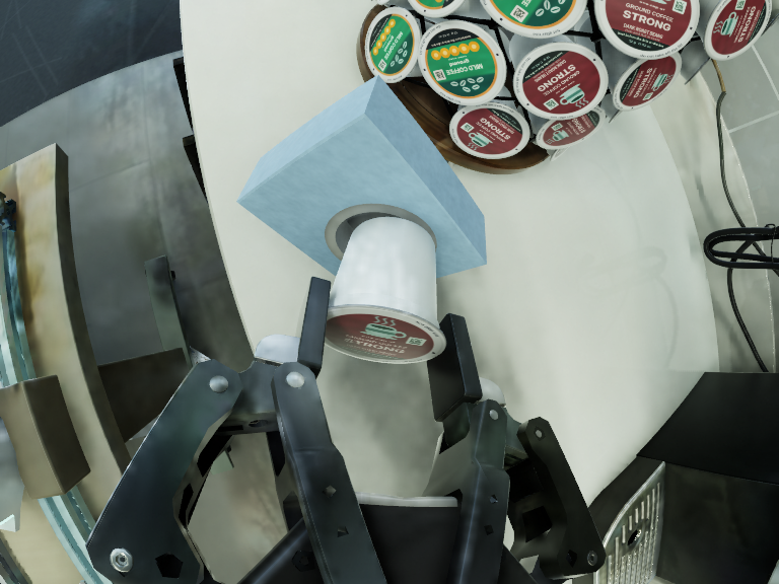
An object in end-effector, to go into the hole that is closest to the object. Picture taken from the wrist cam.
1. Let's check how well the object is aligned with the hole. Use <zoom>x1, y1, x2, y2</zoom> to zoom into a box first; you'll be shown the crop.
<zoom>270, 180, 500, 410</zoom>
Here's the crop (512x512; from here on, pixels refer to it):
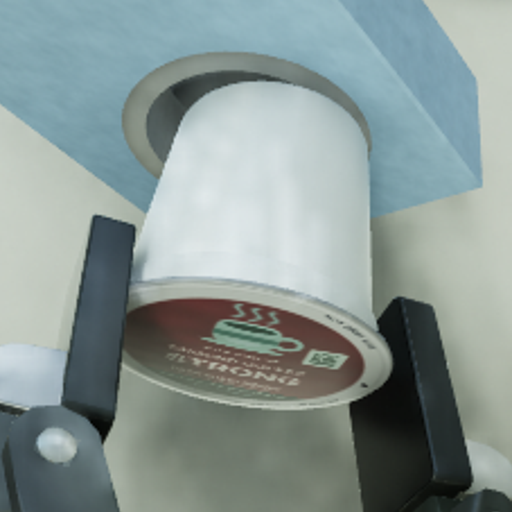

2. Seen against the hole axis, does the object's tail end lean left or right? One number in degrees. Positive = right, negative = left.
-1

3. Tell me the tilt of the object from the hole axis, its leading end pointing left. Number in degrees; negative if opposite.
-1

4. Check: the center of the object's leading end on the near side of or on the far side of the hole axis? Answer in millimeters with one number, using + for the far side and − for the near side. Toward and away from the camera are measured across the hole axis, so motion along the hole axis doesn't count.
-3

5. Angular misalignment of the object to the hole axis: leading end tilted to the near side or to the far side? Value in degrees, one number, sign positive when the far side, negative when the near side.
-1
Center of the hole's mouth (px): [244, 141]
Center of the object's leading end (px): [273, 141]
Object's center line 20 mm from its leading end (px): [258, 229]
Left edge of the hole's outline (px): [144, 125]
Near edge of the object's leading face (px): [285, 79]
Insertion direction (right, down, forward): [0.12, -0.85, 0.51]
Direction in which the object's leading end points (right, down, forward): [0.14, -0.85, 0.50]
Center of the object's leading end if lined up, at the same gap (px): [243, 146]
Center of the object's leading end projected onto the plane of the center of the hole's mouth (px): [274, 136]
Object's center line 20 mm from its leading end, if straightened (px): [260, 229]
